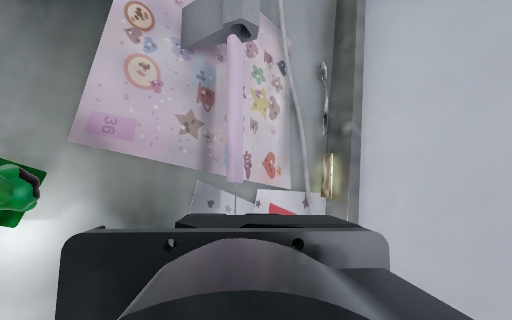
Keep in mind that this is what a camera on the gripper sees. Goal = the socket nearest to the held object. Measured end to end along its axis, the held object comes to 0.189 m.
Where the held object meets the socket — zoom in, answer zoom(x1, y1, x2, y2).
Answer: zoom(170, 0, 300, 130)
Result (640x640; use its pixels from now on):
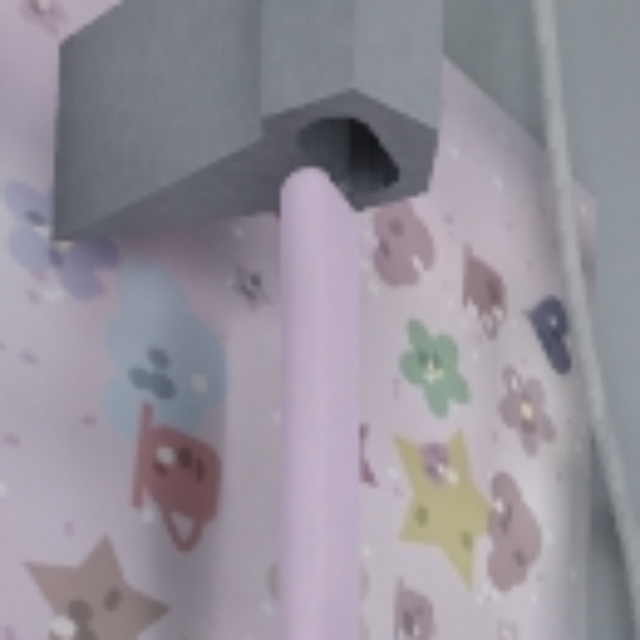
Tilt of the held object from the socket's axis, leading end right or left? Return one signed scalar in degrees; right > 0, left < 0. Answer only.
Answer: 0
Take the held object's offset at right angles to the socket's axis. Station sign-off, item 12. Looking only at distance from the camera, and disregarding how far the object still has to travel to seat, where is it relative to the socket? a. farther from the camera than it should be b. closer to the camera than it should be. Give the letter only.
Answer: b
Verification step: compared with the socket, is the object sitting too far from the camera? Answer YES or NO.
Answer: NO
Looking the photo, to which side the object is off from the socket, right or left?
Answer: Left
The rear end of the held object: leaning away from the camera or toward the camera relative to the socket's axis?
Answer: Toward
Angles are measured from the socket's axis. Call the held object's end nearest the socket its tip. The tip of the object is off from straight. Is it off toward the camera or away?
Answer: away
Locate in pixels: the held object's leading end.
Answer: (321, 191)
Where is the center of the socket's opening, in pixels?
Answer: (349, 157)
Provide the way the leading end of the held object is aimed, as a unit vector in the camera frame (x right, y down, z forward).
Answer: [0.00, -0.99, 0.14]
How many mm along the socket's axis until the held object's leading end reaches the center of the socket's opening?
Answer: 8 mm
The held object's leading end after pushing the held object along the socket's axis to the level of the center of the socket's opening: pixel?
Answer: (322, 144)
